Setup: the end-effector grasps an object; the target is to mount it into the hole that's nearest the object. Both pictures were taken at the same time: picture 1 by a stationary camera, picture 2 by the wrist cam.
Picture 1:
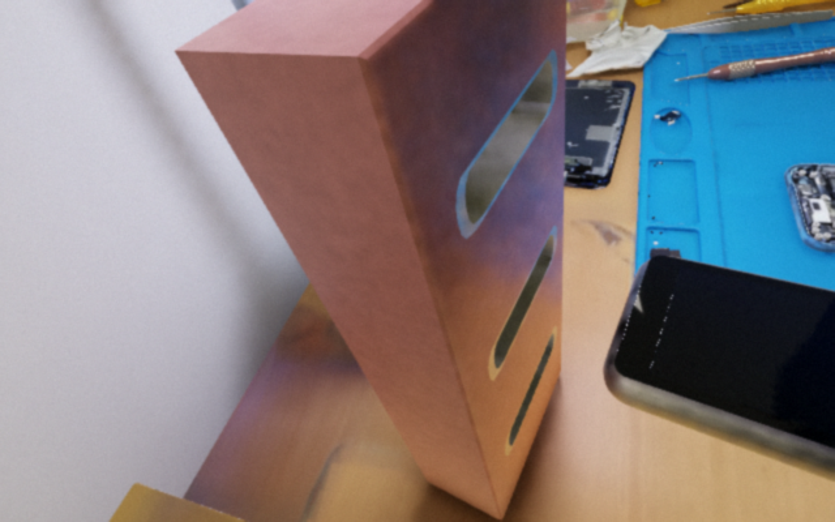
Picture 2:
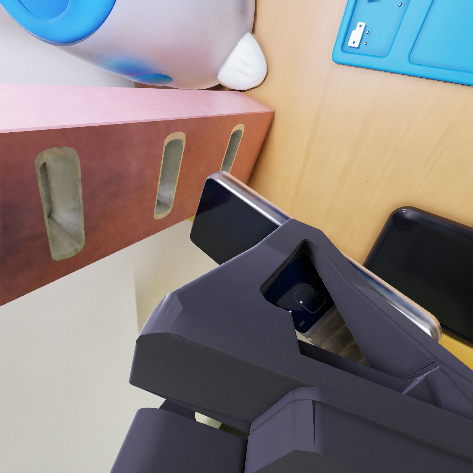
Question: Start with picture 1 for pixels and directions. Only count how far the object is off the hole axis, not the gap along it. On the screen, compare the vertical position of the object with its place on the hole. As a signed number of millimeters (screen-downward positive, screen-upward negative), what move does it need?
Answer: +2 mm

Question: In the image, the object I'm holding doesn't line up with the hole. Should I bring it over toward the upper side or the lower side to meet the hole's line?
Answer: lower
